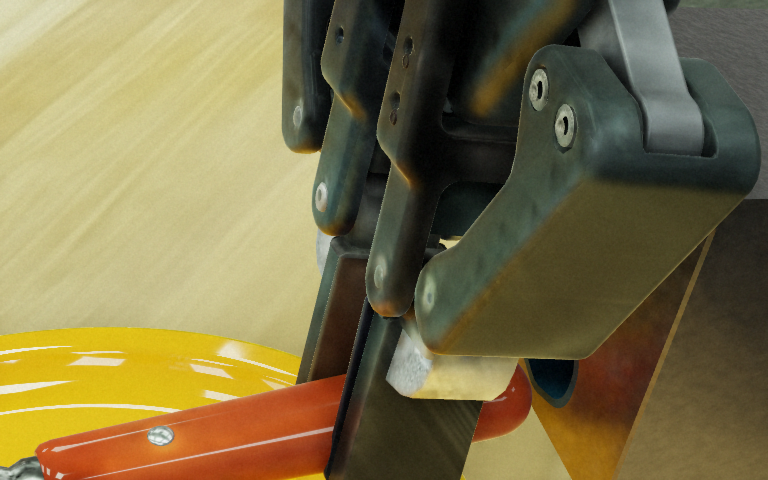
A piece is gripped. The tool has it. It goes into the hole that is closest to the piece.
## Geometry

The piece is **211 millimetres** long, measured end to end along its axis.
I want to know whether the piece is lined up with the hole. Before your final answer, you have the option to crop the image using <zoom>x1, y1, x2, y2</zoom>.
<zoom>190, 20, 650, 480</zoom>
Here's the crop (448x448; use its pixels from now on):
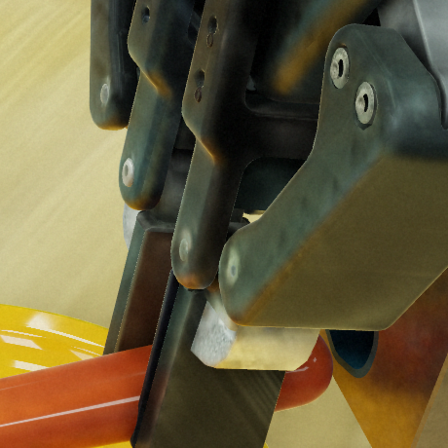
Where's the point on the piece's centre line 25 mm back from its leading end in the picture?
(198, 381)
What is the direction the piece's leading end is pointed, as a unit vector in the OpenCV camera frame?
[0.94, -0.17, 0.30]
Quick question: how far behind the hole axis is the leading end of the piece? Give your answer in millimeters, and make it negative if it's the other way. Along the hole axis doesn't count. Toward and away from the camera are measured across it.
4
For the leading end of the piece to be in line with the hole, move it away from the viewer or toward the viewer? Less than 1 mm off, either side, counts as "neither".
toward
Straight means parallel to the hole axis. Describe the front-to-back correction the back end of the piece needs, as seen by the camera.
Leaning toward the camera
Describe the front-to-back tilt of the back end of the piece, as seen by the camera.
Leaning away from the camera
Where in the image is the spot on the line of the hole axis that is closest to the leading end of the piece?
(336, 318)
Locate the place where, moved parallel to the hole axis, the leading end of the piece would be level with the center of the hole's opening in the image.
(340, 353)
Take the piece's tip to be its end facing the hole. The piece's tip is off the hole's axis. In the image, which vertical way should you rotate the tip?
Down
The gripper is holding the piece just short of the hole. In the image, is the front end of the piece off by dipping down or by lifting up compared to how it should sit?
up
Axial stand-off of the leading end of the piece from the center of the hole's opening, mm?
3 mm
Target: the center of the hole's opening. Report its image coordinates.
(348, 317)
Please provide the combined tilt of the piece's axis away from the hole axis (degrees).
10
